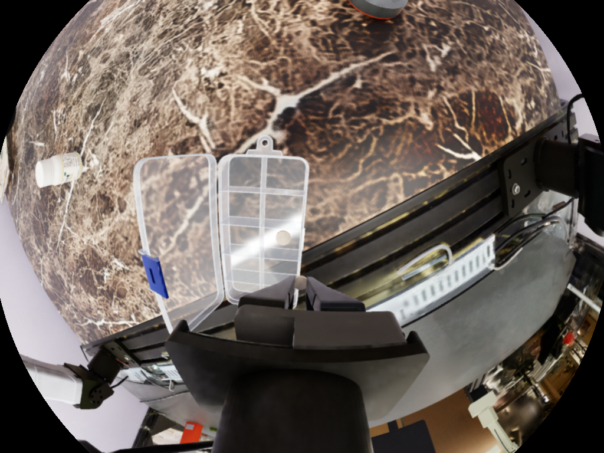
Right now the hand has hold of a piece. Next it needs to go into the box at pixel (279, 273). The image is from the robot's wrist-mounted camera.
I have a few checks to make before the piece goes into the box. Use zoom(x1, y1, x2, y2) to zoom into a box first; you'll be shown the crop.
zoom(250, 210, 370, 330)
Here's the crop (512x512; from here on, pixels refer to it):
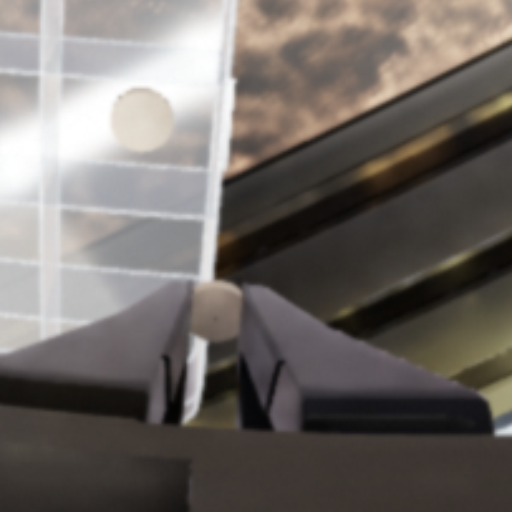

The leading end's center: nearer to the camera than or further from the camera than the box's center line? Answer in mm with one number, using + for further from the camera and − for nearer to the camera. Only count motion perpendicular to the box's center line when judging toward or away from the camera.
+4.4

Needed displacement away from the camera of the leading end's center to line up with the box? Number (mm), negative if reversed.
-4.4

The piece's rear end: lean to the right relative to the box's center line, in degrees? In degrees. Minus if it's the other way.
0

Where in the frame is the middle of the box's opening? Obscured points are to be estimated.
(124, 271)

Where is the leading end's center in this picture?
(215, 304)

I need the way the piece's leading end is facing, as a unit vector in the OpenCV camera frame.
[0.00, -0.33, 0.95]

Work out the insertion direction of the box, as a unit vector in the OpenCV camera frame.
[0.00, -0.34, 0.94]

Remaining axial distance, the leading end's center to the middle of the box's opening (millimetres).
1.4 mm

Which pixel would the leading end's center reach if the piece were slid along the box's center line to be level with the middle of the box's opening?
(215, 299)
